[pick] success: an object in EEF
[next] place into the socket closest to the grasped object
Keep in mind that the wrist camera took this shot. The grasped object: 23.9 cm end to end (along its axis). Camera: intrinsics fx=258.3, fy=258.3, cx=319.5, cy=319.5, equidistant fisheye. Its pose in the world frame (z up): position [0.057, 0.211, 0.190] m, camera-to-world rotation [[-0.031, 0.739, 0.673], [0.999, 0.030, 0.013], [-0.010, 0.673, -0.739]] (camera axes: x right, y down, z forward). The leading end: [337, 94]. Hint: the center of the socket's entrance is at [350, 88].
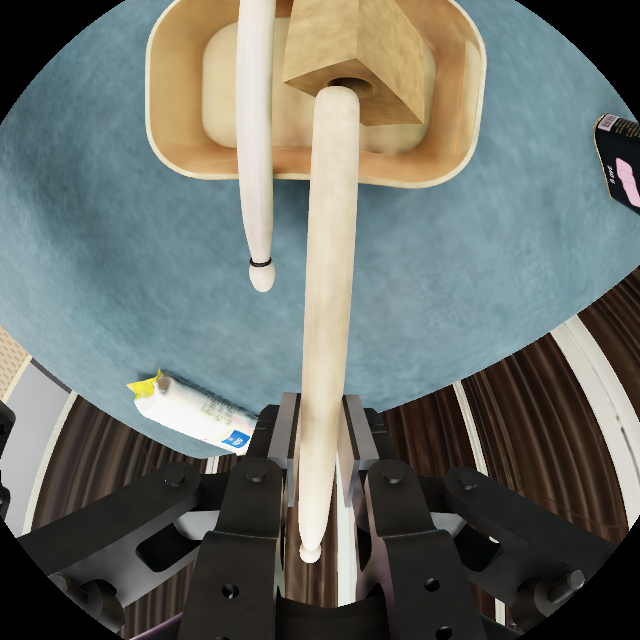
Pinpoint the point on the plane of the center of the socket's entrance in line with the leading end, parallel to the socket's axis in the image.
[338, 86]

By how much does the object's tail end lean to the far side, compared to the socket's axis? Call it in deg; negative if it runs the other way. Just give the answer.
-11

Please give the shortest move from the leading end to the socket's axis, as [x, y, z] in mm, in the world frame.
[0.3, 4.5, -0.3]

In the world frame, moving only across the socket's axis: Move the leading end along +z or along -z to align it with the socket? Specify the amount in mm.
0 mm

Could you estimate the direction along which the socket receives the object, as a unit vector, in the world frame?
[-0.94, 0.03, -0.33]

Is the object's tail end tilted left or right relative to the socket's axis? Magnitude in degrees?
1 deg right
